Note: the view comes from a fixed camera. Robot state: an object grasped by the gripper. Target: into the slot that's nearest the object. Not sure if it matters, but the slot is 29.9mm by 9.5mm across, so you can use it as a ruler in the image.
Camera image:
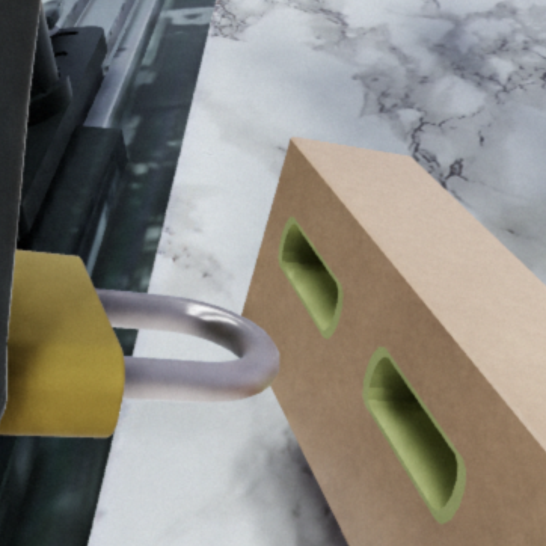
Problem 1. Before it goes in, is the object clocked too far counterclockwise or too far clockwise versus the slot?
counterclockwise
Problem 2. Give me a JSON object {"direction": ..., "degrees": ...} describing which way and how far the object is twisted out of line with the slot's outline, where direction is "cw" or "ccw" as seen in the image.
{"direction": "ccw", "degrees": 6.5}
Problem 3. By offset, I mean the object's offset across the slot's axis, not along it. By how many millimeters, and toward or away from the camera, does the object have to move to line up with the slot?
5.9 mm away from the camera.
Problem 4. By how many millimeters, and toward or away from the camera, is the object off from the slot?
5.9 mm toward the camera.
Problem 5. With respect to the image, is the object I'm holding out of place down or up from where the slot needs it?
up
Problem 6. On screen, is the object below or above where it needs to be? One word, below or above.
above
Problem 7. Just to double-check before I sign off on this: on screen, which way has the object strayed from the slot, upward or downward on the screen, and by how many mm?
Upward, 9.8 mm
